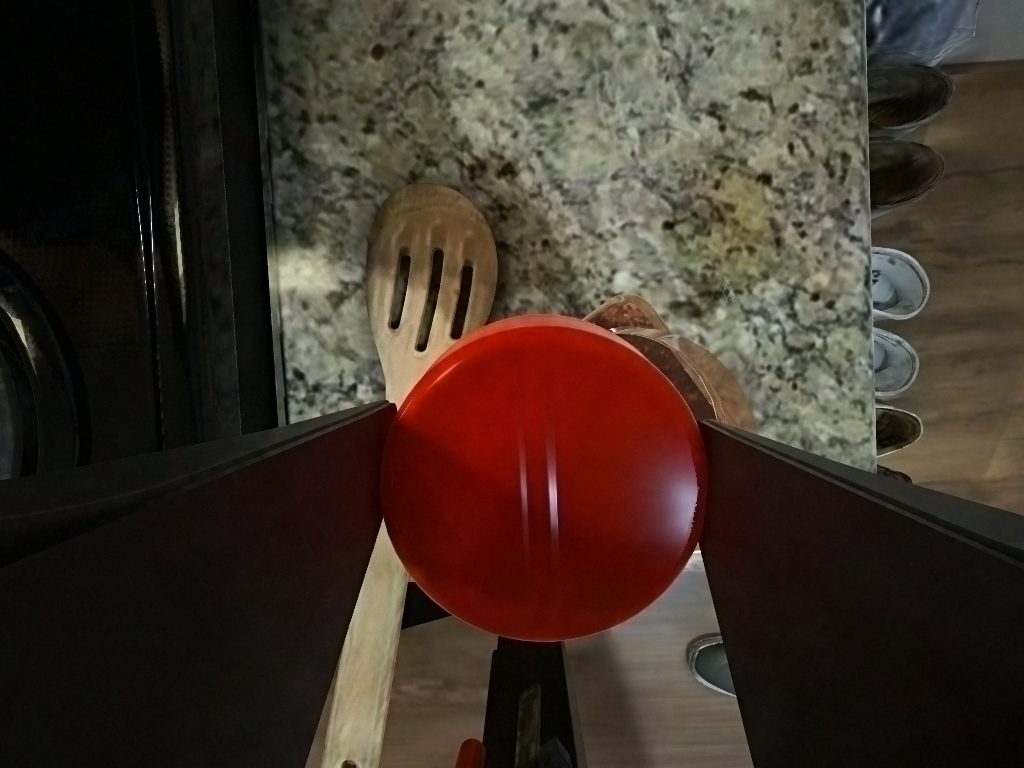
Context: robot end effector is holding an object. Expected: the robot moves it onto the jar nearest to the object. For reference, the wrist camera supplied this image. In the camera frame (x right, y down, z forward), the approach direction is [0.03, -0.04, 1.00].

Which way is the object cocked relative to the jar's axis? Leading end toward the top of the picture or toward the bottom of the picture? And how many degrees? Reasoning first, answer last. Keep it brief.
Leading end at [540, 454]
20 mm back along its center line: [543, 491]
If it were straight, that would be at [543, 474]
The difference has a component of 17.4 px toward the bottom of the picture
At about 5.89 px/mm, that's 17.4 / 5.89 = 3.0 mm
Its rear end leans asin(3.0 / 20) = 9° that way, so its leading end points toward the top of the picture
=> Up, 9 deg
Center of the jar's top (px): [638, 449]
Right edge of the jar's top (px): [761, 449]
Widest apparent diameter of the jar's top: 244 px
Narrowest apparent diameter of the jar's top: 237 px
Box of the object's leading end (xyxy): [401, 314, 680, 582]
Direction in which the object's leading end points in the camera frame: [0.02, -0.18, 0.98]
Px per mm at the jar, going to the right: 4.7
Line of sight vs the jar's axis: 14 deg
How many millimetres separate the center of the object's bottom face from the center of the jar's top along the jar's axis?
Can't tell exactly when looking along the axis: roughly 0 to 7 mm. A side view would settle it.
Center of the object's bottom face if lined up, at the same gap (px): [643, 453]
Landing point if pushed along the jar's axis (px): [539, 451]
